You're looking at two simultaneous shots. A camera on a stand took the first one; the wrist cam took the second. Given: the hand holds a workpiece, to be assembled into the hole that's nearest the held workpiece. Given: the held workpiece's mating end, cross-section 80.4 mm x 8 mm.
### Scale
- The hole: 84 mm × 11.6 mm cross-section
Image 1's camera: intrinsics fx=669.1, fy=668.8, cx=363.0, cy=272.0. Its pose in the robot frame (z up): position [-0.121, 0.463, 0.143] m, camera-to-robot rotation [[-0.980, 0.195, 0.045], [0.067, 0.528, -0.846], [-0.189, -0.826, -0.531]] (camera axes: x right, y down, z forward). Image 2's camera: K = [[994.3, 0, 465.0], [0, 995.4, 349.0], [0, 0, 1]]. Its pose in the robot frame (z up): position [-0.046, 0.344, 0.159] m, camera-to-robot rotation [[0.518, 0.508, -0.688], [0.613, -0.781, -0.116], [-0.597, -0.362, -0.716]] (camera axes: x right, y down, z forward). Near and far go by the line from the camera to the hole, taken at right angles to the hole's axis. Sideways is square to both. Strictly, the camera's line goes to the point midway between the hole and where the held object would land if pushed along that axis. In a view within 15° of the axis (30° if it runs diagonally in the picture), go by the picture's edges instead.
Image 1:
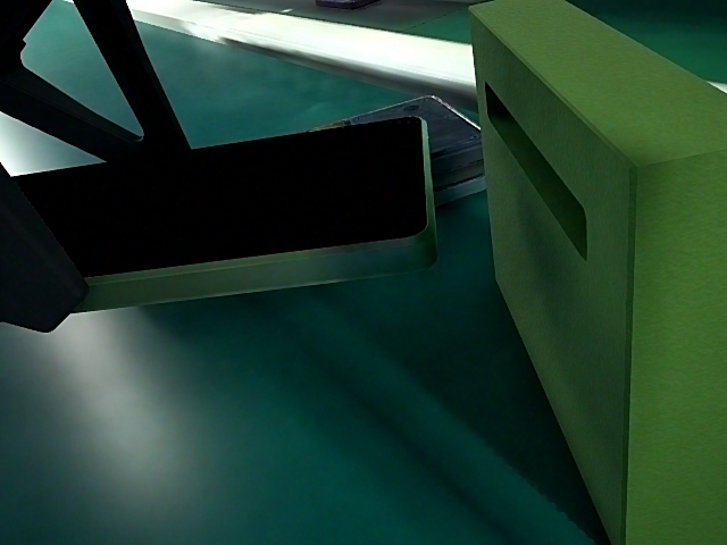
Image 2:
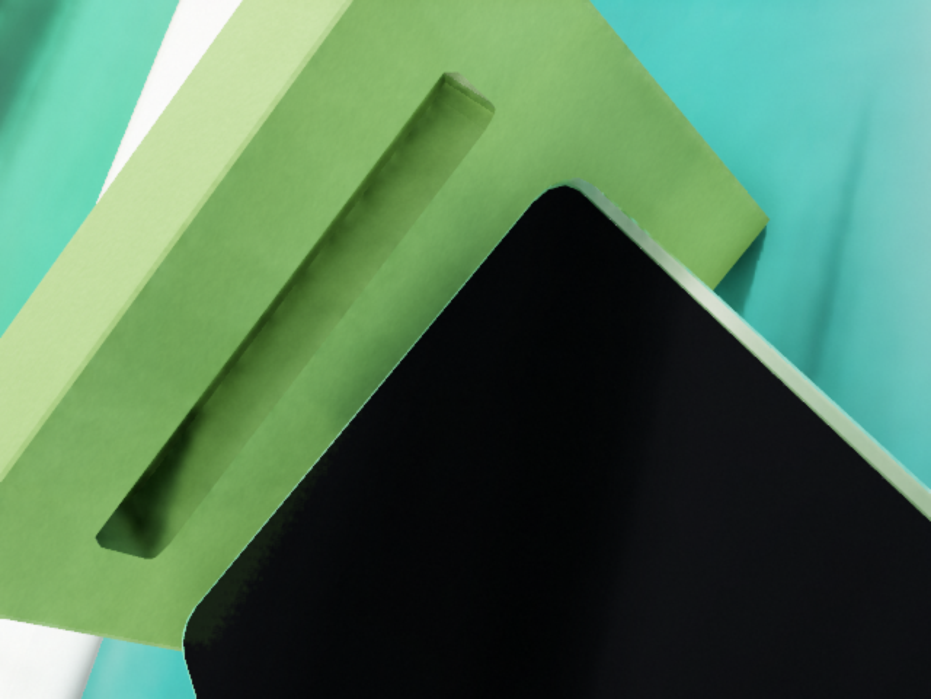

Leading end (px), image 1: (431, 175)
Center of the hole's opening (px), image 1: (525, 153)
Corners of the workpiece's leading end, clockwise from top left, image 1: (425, 114), (429, 140), (440, 266), (436, 231)
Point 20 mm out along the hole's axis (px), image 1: (442, 170)
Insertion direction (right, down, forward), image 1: [0.98, -0.20, -0.04]
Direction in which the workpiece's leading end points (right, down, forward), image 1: [0.98, -0.12, -0.13]
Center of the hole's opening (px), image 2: (293, 328)
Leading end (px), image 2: (369, 420)
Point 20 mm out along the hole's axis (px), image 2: (356, 405)
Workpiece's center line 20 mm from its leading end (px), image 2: (435, 533)
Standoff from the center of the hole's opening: 22.8 mm
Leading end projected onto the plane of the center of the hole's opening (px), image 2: (297, 330)
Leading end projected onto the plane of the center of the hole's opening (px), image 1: (525, 156)

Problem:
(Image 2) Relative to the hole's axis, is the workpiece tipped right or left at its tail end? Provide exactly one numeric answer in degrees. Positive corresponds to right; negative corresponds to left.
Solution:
-6

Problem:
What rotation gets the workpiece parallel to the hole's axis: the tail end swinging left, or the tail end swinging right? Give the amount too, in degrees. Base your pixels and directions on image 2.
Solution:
6° right

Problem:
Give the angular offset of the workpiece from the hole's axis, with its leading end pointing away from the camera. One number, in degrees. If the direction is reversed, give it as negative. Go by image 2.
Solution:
-1

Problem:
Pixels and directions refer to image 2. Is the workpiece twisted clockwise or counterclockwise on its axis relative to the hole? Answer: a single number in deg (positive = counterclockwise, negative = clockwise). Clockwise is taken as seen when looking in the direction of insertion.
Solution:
4

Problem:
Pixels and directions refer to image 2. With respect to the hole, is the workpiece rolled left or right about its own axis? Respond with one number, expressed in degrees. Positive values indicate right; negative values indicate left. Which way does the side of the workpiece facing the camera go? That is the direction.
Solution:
-4

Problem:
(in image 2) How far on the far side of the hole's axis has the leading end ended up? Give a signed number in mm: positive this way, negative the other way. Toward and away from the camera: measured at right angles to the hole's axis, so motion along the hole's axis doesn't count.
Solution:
0.7

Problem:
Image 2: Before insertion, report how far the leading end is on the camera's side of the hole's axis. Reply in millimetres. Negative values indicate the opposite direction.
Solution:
-0.7

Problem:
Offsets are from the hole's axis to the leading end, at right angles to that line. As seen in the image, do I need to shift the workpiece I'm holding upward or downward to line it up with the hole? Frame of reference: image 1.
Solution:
upward
